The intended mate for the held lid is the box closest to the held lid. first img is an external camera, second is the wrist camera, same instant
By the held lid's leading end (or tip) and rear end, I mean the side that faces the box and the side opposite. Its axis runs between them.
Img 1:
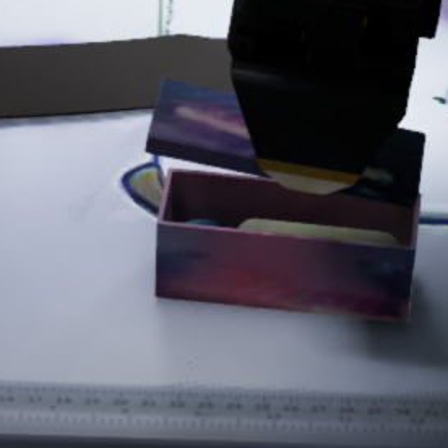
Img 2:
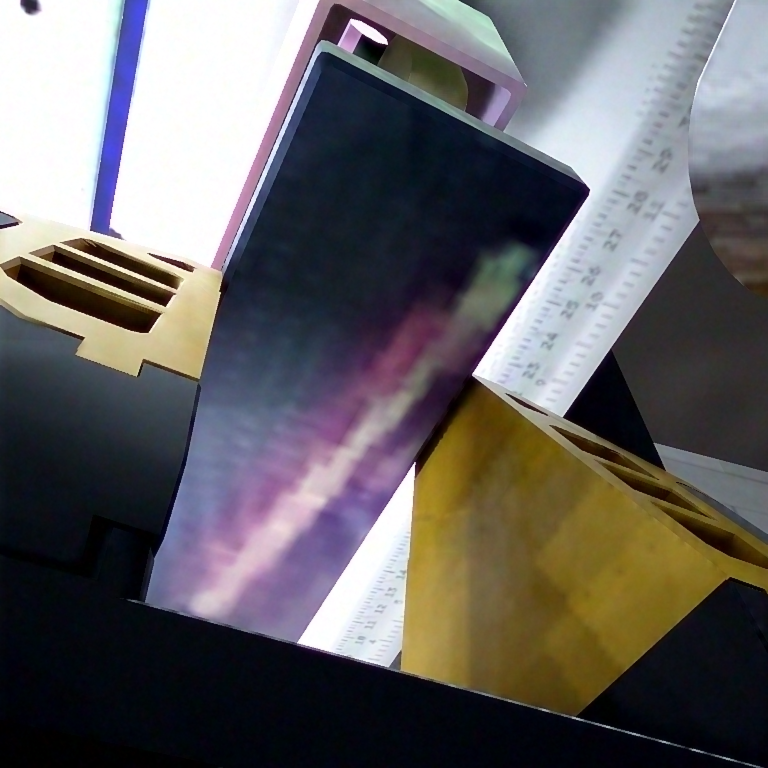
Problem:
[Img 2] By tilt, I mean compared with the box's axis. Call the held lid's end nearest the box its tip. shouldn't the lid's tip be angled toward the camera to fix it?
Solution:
yes
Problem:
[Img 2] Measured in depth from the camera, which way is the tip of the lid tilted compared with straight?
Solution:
Away from the camera
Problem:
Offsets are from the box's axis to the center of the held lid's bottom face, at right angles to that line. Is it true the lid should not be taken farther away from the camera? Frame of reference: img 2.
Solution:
Yes
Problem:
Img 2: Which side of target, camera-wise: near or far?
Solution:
Far.
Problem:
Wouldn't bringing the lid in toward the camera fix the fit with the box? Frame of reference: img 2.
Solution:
Yes
